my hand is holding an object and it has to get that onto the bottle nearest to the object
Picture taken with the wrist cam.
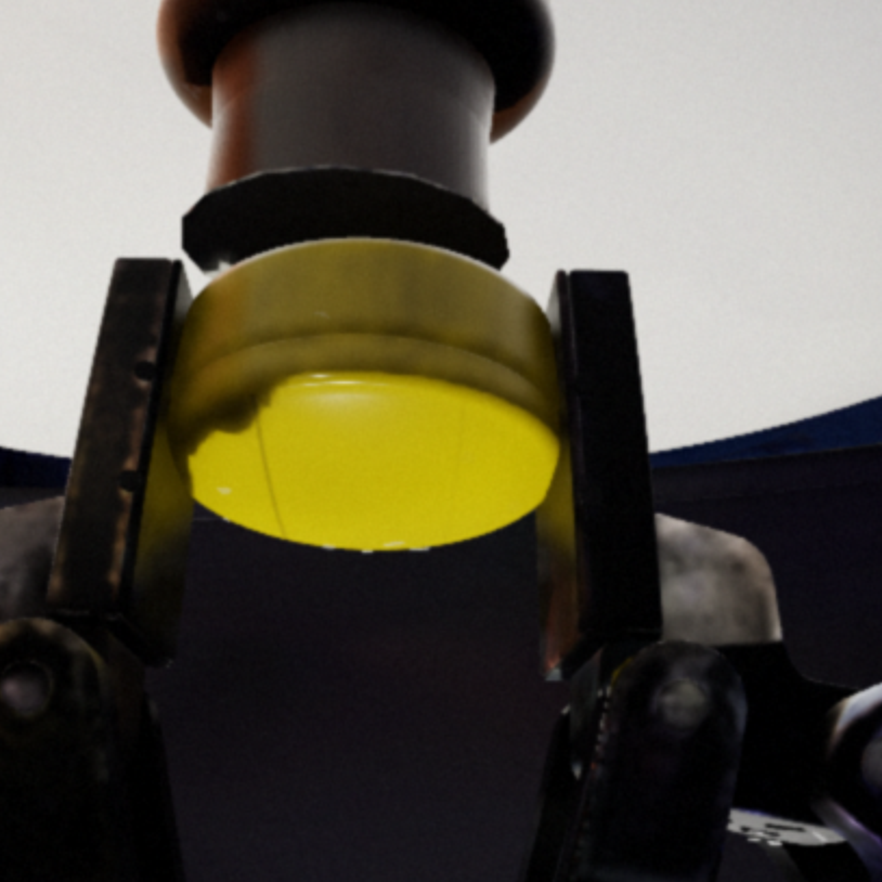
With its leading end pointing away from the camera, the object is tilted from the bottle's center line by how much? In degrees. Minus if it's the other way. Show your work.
If it were straight, the object would be seen about 70° from end-on
It's seen about 57° from end-on
Its back end leans 70 - 57 = 13° nearer to the camera, so its leading end points further from the camera
So: +13
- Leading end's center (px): [367, 357]
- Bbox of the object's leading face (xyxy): [182, 238, 554, 444]
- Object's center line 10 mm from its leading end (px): [363, 440]
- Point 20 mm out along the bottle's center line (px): [335, 427]
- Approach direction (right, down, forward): [0.04, -0.90, 0.43]
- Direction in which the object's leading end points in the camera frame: [0.04, -0.78, 0.62]
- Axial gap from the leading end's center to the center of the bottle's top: 12.0 mm
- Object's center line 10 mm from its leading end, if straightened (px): [364, 448]
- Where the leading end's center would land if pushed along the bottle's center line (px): [371, 256]
